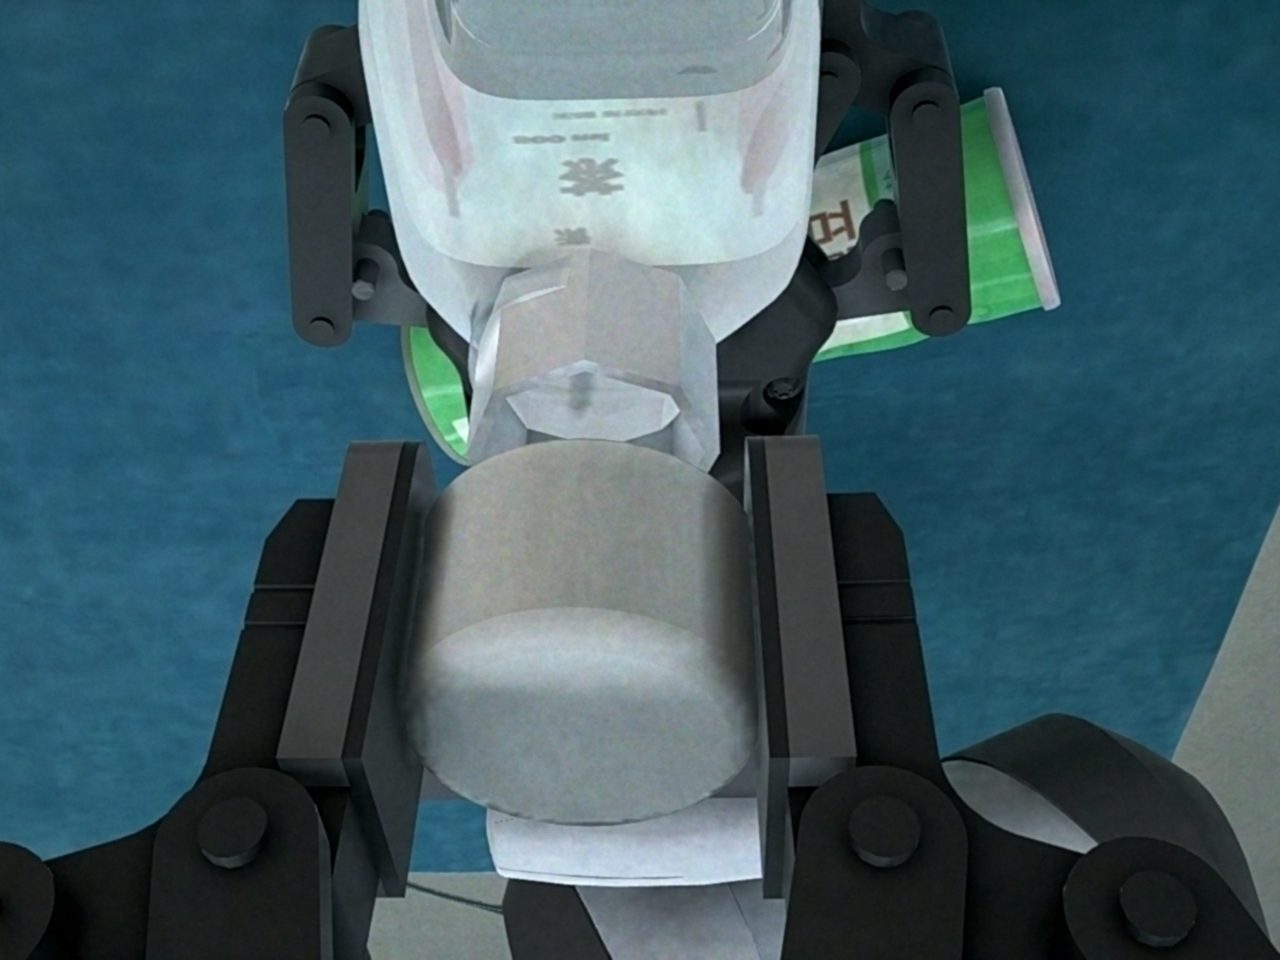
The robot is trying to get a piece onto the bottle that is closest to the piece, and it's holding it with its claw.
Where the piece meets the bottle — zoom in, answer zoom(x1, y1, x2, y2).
zoom(270, 240, 860, 830)
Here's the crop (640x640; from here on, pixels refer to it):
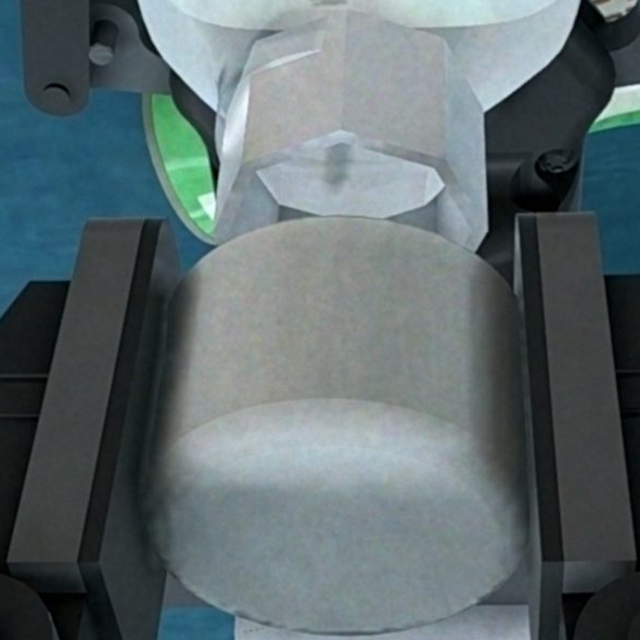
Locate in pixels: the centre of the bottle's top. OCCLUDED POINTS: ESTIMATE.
x=349, y=233
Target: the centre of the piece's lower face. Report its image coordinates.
x=347, y=341
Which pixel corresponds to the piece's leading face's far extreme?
x=342, y=450
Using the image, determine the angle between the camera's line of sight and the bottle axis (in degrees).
46
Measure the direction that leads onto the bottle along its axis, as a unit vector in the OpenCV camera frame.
[0.01, -0.73, 0.68]
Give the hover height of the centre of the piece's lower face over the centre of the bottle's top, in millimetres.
15.0
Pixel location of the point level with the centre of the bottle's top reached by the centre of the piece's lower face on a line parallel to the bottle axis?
x=352, y=221
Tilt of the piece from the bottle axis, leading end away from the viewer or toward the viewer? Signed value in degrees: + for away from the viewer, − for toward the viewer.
0
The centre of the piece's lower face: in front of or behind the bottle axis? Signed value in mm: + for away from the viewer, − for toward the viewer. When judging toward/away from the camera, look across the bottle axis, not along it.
-1.7
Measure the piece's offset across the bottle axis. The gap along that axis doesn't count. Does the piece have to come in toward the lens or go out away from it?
out
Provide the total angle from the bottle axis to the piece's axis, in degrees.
0
